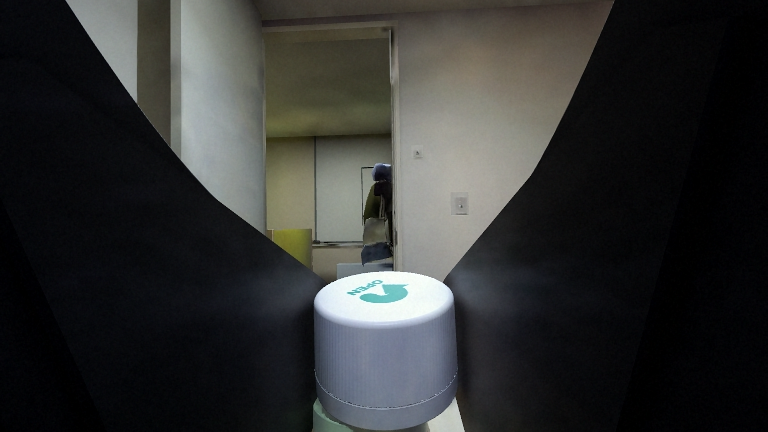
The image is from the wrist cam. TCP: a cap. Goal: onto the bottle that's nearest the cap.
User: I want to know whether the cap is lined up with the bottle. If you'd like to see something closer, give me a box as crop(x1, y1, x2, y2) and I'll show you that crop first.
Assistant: crop(260, 162, 530, 432)
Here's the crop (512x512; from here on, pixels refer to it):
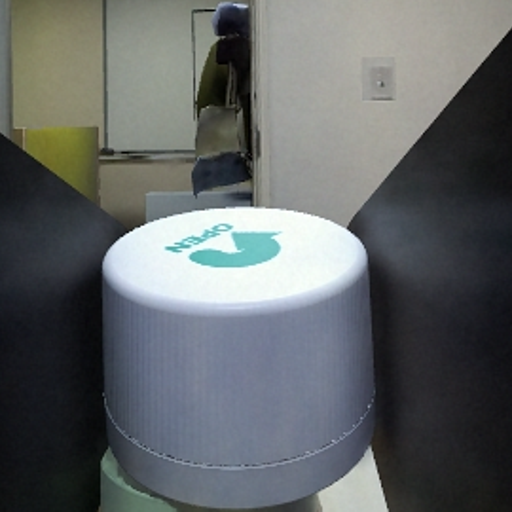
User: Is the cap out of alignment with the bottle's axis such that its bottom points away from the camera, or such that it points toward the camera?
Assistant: Away
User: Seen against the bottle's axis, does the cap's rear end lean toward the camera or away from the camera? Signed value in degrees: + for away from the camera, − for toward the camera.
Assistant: -11.0
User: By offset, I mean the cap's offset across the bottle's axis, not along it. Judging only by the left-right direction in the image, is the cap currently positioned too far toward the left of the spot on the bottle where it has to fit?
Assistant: No
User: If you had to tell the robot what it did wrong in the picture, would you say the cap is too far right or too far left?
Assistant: I'd say it's too far right.
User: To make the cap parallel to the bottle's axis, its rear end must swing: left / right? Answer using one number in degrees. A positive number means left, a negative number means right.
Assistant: -1.2
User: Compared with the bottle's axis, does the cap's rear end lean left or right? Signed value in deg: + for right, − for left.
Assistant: -1.2
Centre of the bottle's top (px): (208, 441)
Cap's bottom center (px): (240, 412)
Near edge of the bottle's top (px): (206, 501)
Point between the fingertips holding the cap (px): (236, 270)
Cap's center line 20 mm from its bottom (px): (234, 250)
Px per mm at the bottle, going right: 8.5
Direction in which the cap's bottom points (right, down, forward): [0.03, 0.99, 0.16]
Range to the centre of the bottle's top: 8.9 cm
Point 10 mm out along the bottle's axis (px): (206, 355)
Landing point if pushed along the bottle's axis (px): (240, 440)
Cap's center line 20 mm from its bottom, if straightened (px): (237, 241)
